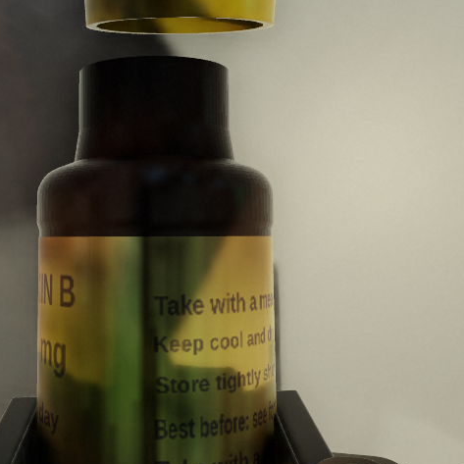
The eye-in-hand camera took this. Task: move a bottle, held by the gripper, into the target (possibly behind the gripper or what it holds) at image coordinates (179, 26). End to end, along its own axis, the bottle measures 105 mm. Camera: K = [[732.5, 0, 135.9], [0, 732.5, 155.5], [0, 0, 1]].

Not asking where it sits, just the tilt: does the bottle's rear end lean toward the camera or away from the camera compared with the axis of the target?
toward

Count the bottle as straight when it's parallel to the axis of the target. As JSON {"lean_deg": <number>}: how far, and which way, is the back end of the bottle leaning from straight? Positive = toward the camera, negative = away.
{"lean_deg": 11}

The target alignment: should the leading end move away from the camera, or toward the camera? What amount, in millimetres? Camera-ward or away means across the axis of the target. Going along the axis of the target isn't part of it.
Unclear from this view: probably between 0.0 mm and 10.0 mm away. I'd look again from closer, or from another side.
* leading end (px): (154, 73)
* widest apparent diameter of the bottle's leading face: 149 px
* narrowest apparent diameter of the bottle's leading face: 33 px
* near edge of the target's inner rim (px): (180, 17)
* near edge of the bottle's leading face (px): (152, 55)
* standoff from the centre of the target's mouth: 10.3 mm
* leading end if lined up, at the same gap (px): (179, 74)
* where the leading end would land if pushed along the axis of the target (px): (154, 25)
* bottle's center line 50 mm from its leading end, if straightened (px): (154, 301)
